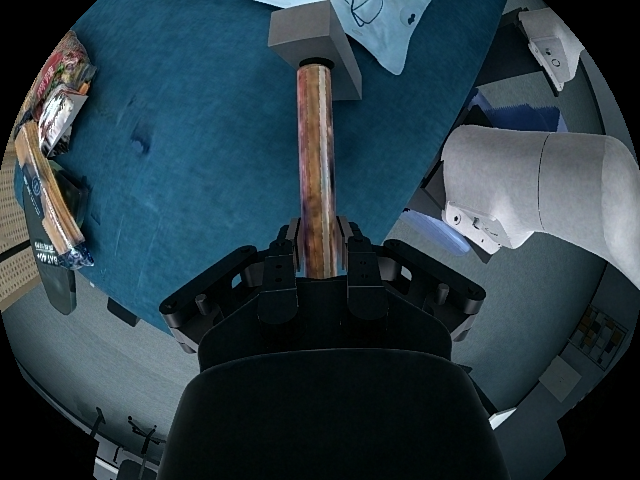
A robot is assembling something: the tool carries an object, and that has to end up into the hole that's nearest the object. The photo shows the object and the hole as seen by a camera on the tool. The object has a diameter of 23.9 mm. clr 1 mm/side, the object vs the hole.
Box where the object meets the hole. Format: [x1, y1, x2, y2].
[190, 0, 370, 180]
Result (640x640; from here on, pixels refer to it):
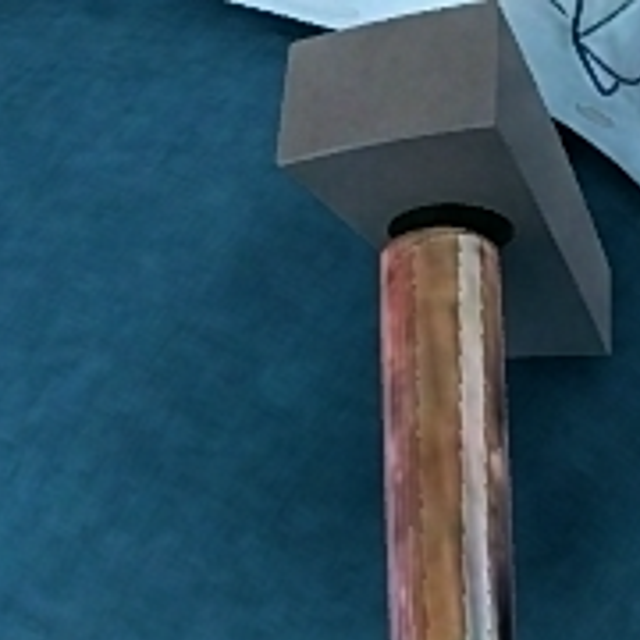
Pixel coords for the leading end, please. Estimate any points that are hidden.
[439, 250]
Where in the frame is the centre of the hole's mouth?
[451, 231]
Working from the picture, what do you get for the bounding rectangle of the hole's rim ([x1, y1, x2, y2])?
[387, 203, 514, 255]
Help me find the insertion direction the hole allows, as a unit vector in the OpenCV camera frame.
[0.02, -0.95, -0.30]
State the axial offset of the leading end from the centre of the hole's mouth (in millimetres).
4.7
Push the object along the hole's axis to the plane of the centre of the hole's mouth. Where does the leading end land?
[439, 231]
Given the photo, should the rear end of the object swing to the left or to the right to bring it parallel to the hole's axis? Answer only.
left
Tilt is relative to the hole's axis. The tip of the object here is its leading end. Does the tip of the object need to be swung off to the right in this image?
Yes.
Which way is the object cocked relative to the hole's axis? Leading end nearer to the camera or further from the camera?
further
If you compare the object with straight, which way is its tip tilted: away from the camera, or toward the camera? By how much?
Away from the camera, 5 degrees
